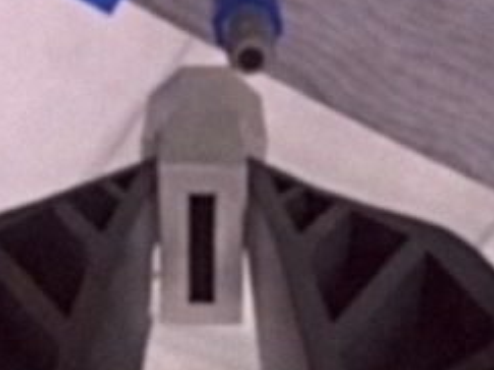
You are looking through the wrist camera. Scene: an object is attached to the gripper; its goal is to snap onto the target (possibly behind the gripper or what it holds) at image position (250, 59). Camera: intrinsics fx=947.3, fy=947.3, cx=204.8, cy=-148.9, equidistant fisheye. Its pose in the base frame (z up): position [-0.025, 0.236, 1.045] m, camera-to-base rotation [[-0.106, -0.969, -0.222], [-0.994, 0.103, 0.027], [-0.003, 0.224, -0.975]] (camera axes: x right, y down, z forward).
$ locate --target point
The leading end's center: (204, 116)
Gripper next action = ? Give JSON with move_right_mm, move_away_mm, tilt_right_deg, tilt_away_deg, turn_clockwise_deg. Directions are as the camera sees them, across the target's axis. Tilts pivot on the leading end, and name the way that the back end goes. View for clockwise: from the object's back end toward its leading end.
{"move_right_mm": 7.3, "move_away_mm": 0.3, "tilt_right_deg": 0, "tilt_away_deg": 7, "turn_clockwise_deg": 0}
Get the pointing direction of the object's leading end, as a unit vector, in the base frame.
[-0.12, 0.01, -0.99]
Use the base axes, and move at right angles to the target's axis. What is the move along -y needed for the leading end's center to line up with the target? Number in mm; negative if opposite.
7.3
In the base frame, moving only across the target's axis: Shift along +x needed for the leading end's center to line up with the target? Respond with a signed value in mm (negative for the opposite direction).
-0.7
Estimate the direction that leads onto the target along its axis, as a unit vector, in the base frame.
[0.00, 0.00, -1.00]
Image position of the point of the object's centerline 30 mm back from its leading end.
(202, 215)
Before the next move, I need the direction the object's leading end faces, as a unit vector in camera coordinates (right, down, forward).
[0.01, -0.11, 0.99]
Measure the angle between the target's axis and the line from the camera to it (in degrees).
26°
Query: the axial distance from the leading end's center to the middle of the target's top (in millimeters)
19.1 mm
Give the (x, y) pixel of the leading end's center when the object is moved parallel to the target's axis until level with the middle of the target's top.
(205, 59)
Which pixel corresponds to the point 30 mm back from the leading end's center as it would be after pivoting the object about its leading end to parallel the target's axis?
(204, 240)
